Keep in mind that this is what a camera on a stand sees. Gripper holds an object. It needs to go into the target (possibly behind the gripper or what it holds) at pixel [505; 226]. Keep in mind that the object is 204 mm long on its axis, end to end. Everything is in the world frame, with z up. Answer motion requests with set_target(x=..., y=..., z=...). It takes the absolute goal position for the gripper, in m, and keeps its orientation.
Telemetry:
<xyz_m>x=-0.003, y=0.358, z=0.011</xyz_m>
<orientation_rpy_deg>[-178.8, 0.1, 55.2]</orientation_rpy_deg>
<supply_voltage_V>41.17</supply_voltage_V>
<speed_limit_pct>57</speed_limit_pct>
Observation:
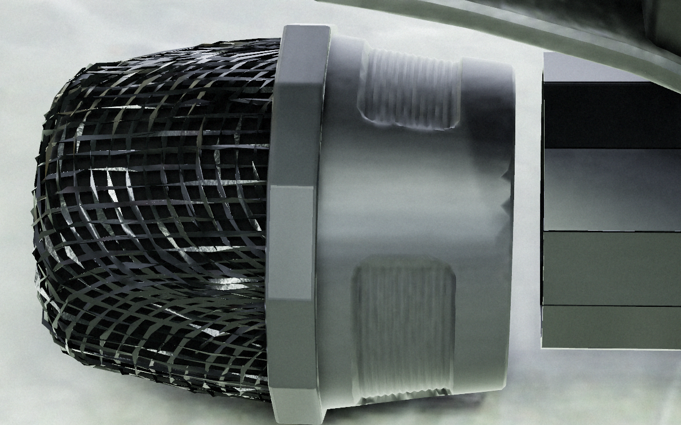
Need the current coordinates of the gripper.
x=-0.003, y=0.358, z=0.011
